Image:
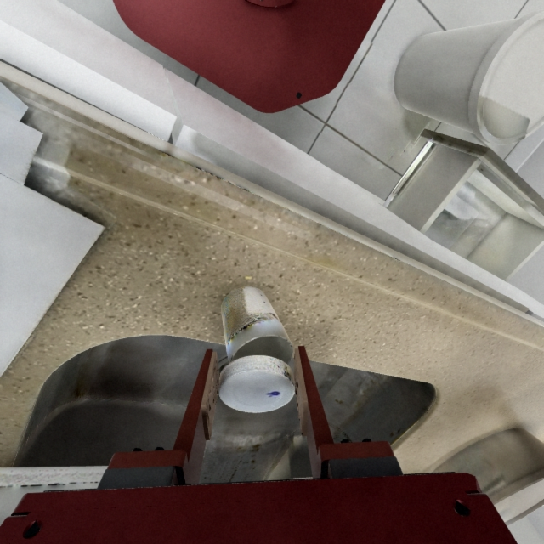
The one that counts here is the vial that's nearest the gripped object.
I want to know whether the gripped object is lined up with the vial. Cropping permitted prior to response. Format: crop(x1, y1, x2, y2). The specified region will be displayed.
crop(190, 280, 330, 420)
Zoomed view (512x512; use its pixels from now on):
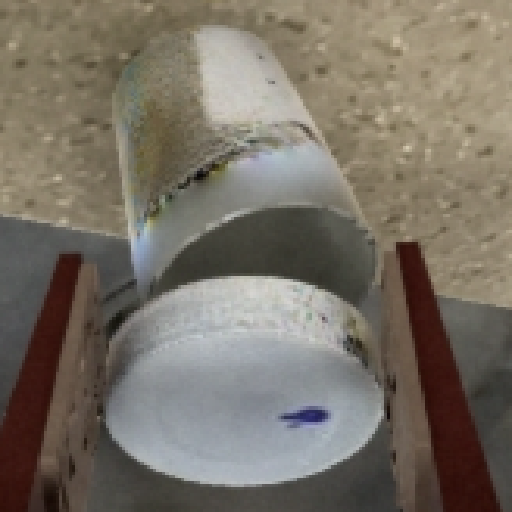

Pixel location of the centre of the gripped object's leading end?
(244, 359)

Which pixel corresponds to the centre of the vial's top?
(265, 291)

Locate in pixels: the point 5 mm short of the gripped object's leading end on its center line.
(244, 387)

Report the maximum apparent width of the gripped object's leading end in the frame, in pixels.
271

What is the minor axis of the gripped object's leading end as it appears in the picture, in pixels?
157

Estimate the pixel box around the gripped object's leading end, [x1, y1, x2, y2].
[107, 274, 378, 432]

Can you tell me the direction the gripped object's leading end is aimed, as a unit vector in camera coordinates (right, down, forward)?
[-0.04, -0.61, 0.79]

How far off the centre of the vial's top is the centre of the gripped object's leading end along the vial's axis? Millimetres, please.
7.1 mm

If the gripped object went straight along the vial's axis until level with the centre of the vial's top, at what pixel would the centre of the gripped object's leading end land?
(233, 323)

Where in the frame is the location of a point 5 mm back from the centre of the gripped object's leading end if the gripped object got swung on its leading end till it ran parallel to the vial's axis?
(252, 385)

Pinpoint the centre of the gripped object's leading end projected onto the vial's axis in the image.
(276, 325)

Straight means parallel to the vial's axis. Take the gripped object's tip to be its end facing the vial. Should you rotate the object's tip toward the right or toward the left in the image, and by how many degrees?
Toward the left, 14.2°

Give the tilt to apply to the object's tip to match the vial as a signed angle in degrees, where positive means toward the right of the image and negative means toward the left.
-14.2°

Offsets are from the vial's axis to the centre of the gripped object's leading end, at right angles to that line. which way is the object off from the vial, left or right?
left

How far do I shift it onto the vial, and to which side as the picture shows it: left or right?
6.4 mm to the right

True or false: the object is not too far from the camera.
False

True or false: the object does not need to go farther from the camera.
True
